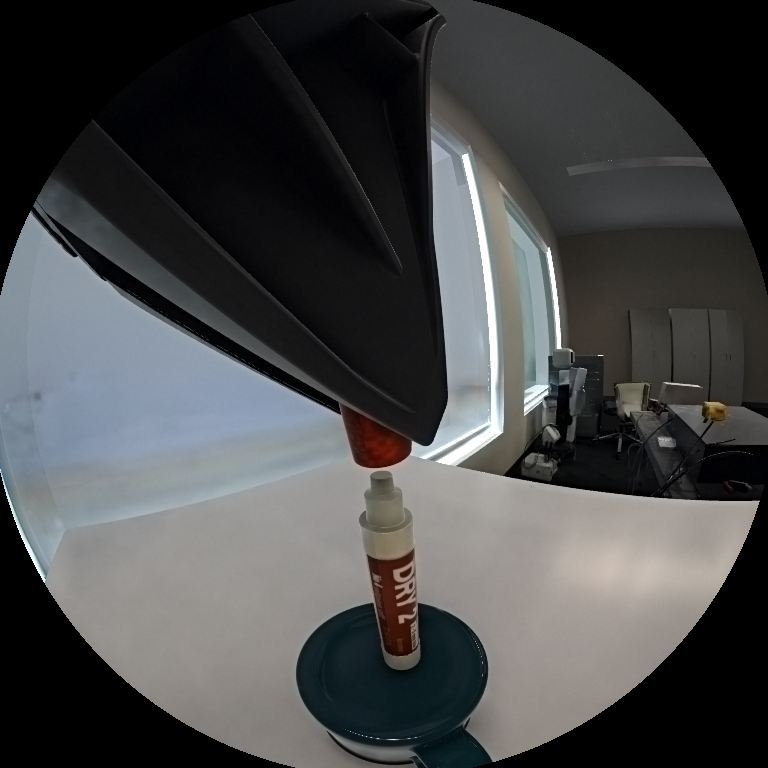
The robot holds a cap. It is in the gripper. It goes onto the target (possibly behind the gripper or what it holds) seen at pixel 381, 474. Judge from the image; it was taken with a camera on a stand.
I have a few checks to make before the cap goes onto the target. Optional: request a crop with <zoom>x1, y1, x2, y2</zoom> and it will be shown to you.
<zoom>300, 390, 450, 540</zoom>
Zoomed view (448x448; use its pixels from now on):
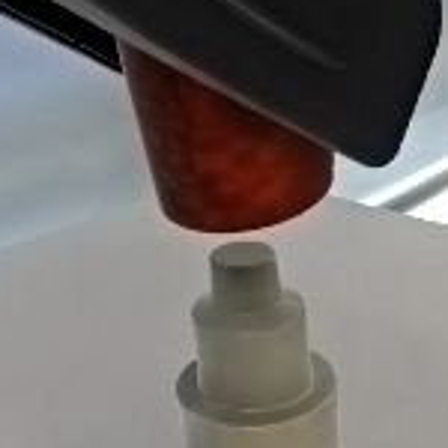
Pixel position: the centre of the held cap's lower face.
(247, 189)
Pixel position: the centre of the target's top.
(242, 252)
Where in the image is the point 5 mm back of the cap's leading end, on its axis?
(237, 133)
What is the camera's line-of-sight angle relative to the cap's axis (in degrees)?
64°
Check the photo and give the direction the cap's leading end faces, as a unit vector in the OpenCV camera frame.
[0.16, 0.97, 0.20]
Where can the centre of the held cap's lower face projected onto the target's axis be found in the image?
(235, 148)
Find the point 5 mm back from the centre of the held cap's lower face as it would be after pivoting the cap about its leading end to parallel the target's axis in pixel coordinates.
(243, 131)
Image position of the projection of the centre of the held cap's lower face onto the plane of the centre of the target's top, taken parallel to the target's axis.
(254, 306)
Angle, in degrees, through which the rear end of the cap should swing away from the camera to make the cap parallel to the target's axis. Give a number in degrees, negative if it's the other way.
6
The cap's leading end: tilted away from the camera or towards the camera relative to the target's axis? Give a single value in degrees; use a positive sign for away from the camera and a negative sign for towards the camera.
6
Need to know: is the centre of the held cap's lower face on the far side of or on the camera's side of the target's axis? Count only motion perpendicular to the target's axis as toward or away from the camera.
camera's side
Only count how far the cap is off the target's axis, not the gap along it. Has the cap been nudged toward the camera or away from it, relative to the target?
Toward it
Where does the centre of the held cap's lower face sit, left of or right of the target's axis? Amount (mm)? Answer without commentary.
right, 1 mm
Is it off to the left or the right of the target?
right
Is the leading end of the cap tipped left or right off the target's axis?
right
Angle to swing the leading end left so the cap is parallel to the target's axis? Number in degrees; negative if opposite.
6
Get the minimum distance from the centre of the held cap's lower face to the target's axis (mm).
12 mm
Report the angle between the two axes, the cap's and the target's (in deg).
9°
